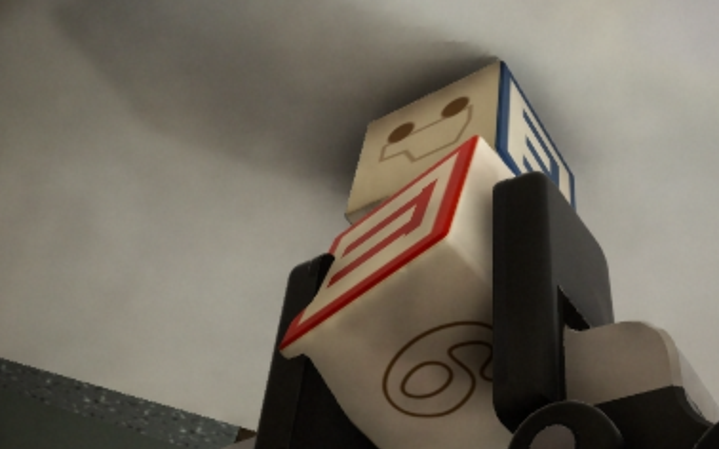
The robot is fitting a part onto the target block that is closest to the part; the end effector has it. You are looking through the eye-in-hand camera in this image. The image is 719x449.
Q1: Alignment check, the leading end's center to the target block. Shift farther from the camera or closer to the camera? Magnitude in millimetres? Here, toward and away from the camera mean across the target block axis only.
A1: Farther, 9 mm

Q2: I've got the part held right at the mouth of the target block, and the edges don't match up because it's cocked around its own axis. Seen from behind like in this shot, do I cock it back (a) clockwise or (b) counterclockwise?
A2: a

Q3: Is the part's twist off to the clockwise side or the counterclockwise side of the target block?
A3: counterclockwise

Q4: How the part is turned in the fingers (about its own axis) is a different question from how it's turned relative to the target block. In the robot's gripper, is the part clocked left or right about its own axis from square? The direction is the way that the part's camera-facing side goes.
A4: Left

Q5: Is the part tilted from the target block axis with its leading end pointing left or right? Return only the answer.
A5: Right

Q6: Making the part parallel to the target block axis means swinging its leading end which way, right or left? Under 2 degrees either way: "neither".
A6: Left

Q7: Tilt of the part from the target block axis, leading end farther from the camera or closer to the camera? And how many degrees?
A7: Farther, 8.3 degrees

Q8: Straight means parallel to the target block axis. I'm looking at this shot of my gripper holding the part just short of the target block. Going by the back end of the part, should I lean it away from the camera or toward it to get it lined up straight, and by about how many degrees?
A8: Away from the camera, 8.3°

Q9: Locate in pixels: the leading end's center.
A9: (466, 256)

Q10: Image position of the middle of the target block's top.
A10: (462, 246)

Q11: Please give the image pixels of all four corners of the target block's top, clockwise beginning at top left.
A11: (340, 216), (498, 145), (582, 276), (432, 332)

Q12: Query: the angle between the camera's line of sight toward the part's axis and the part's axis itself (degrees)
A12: 31.7 degrees

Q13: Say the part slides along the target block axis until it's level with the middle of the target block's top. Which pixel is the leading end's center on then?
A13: (471, 205)
